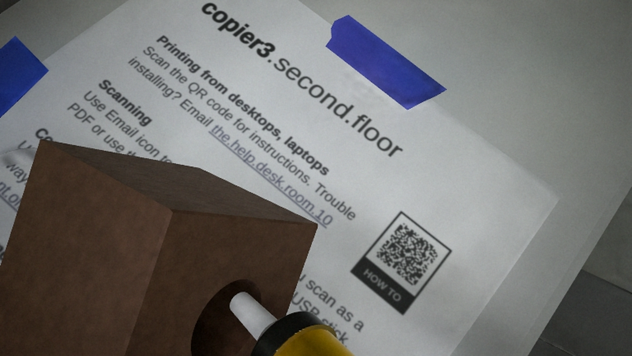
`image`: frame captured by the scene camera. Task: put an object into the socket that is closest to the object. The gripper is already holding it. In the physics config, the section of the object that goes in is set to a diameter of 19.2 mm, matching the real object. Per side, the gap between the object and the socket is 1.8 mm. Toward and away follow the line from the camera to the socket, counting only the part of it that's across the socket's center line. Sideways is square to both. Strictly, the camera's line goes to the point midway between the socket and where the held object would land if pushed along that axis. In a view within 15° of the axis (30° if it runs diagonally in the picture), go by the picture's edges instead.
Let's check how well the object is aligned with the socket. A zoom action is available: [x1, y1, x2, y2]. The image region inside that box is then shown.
[130, 146, 340, 356]
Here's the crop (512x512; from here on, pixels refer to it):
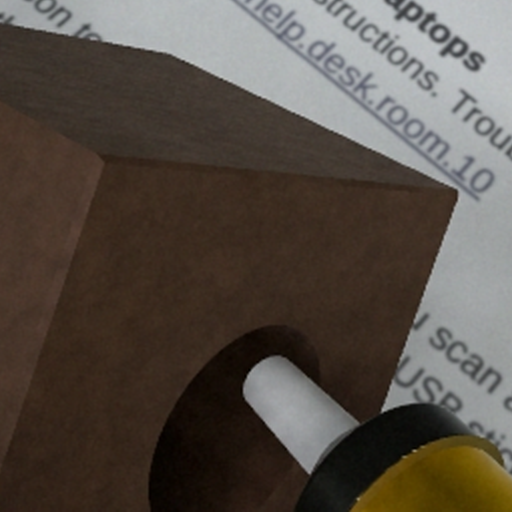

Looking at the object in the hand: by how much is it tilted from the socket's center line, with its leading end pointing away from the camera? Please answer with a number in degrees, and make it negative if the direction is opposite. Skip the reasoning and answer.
+5

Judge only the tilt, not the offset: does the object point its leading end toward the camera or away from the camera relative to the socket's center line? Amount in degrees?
Away, 5°

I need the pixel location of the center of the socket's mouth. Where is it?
(238, 434)

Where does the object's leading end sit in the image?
(265, 378)

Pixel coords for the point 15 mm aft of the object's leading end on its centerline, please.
(357, 472)

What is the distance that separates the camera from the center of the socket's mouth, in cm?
16.0 cm

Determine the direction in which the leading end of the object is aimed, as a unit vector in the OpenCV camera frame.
[-0.62, -0.44, 0.65]

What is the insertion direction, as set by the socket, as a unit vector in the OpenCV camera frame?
[-0.77, -0.33, 0.54]

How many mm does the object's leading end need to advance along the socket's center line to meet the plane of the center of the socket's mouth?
1 mm

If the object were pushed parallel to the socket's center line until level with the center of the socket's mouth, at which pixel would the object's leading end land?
(257, 373)

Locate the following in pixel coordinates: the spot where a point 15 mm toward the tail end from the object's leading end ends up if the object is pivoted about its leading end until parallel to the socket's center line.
(383, 449)

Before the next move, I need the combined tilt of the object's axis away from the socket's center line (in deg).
12°
